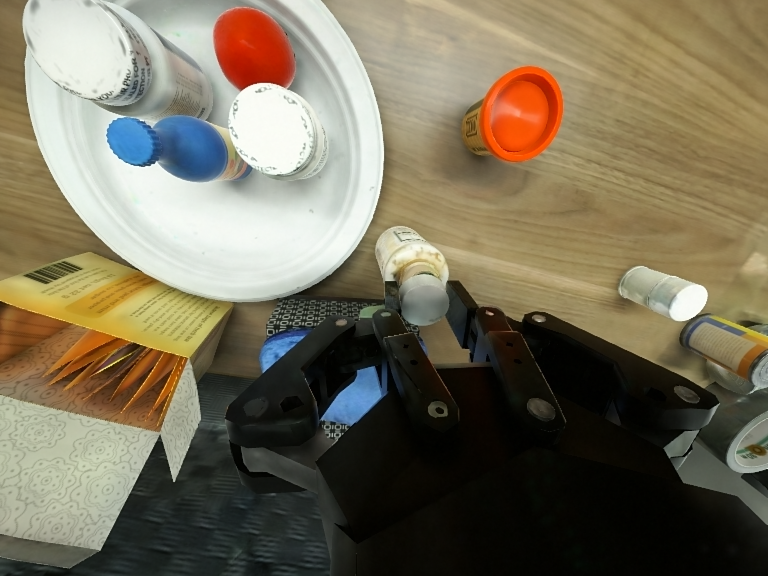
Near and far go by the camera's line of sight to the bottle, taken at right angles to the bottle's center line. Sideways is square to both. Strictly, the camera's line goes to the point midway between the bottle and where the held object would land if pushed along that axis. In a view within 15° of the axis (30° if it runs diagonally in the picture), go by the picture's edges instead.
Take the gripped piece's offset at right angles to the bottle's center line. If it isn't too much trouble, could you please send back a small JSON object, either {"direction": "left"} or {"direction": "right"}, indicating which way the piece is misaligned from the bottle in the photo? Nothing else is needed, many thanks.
{"direction": "left"}
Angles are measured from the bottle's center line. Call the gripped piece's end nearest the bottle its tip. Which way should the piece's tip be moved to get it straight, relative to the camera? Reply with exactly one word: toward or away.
away
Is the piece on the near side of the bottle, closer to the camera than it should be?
No
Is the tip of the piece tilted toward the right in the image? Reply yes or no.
yes
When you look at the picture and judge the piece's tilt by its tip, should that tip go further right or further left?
The tip should go further left.
